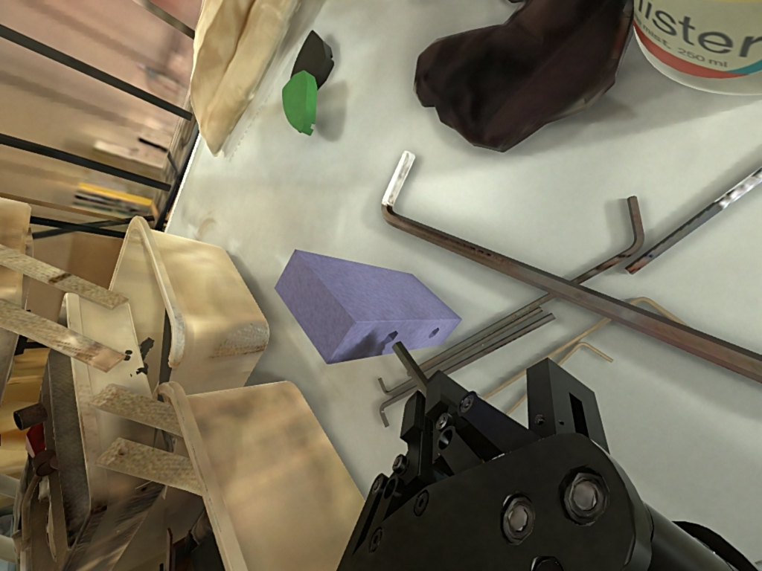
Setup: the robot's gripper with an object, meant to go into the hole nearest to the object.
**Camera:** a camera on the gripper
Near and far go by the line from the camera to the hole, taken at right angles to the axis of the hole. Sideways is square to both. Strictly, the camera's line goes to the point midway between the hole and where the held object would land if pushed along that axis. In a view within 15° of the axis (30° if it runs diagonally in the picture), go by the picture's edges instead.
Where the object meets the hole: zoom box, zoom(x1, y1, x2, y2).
zoom(350, 310, 450, 410)
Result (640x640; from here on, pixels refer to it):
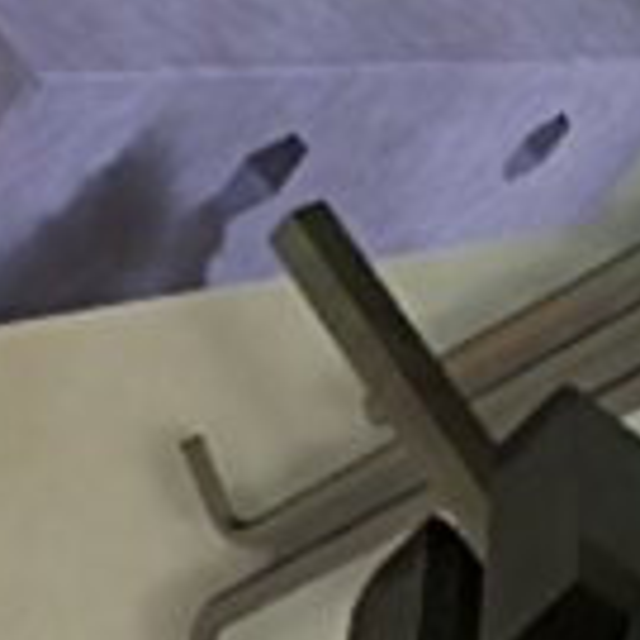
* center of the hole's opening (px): x=261, y=176
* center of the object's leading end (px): x=297, y=222
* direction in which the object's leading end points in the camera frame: [-0.50, -0.65, 0.57]
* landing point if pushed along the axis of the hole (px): x=235, y=151
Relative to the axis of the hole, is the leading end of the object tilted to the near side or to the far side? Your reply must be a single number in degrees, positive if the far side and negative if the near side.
4
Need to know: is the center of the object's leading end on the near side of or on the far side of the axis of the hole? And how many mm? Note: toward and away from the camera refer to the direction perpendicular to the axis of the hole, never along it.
6.0 mm to the near side
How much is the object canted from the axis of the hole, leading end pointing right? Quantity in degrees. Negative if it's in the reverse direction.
6
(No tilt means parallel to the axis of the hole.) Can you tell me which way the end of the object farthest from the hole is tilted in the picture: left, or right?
Left
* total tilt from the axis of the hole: 7°
